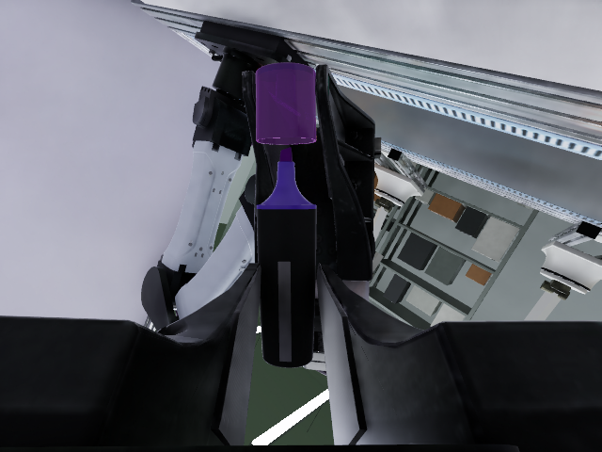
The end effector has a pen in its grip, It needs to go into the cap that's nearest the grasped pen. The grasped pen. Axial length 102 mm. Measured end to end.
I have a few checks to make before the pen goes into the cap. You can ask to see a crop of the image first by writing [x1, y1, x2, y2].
[230, 110, 340, 220]
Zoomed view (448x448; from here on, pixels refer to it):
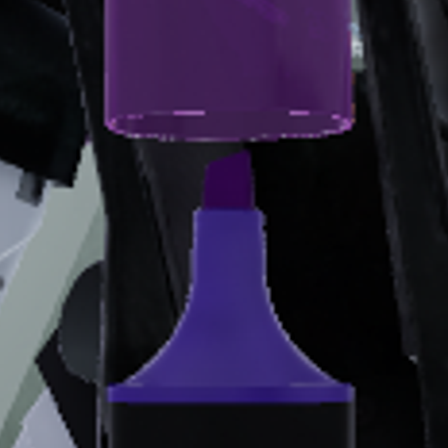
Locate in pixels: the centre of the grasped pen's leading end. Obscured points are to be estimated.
(229, 151)
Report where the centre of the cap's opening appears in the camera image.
(229, 126)
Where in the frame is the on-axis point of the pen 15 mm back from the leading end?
(230, 287)
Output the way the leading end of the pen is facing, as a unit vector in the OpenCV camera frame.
[0.00, -1.00, -0.09]
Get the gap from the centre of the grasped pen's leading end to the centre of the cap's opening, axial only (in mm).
2.4 mm
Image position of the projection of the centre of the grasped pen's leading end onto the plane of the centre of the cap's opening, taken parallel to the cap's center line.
(228, 128)
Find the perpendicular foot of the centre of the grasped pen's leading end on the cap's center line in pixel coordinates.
(229, 148)
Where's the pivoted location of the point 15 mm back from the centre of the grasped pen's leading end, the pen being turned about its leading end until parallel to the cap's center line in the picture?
(230, 287)
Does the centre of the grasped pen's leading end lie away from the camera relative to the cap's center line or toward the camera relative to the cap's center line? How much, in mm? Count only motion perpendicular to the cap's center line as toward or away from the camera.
Unclear from this view: probably between 5.0 mm toward and 5.0 mm away. A closer look or another angle would help.
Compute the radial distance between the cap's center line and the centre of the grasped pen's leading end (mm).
1.5 mm
